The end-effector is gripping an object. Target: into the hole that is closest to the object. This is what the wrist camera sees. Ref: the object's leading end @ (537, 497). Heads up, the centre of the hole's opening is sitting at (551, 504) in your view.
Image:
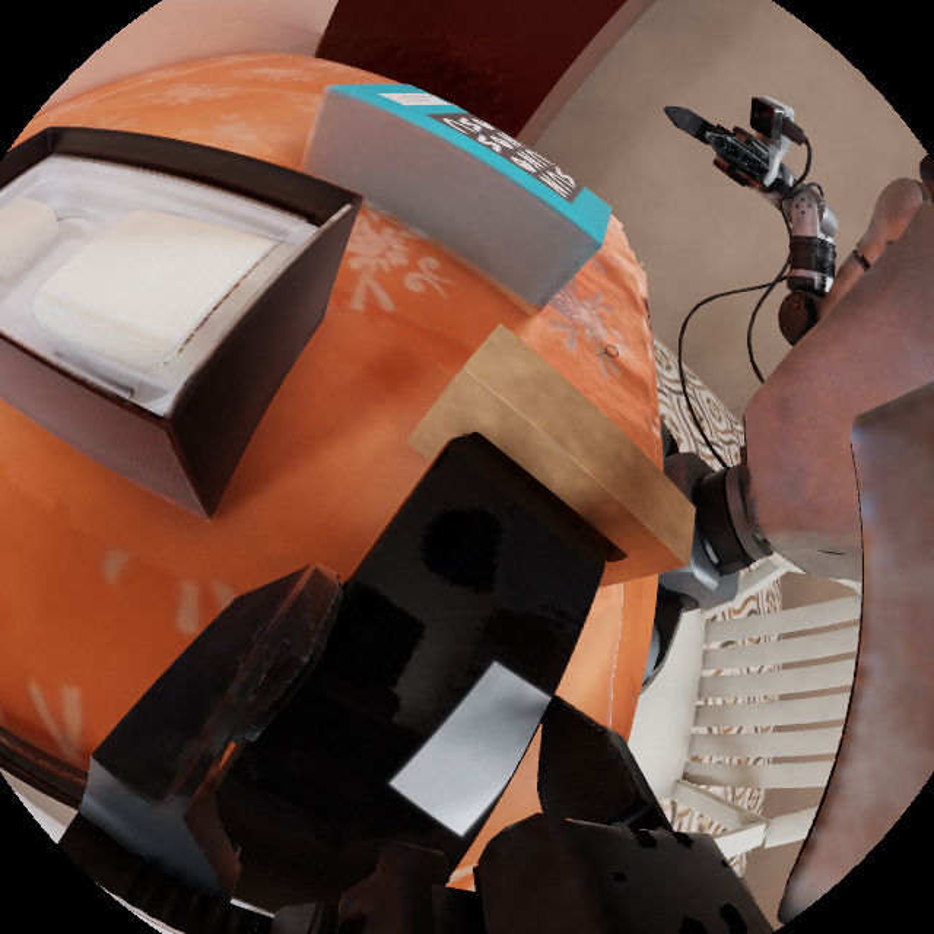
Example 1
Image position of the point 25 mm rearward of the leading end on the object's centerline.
(507, 557)
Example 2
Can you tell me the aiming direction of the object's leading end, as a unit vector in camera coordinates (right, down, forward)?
[0.47, -0.70, 0.54]
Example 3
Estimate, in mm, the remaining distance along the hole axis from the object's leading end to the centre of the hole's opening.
1 mm
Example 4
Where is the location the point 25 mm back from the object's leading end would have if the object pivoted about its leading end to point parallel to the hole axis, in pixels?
(510, 557)
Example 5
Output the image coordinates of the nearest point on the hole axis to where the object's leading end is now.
(550, 507)
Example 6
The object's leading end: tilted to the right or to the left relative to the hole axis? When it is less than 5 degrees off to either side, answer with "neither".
neither
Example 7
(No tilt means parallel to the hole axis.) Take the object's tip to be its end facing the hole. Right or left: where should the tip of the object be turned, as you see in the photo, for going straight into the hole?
left
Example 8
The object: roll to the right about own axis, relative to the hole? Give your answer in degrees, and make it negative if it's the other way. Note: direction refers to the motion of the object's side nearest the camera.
+1
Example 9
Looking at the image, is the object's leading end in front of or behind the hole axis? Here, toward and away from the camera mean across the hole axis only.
In front
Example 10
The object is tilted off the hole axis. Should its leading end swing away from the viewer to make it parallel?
Yes
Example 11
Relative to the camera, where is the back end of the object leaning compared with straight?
Away from the camera
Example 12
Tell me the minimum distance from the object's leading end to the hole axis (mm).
6
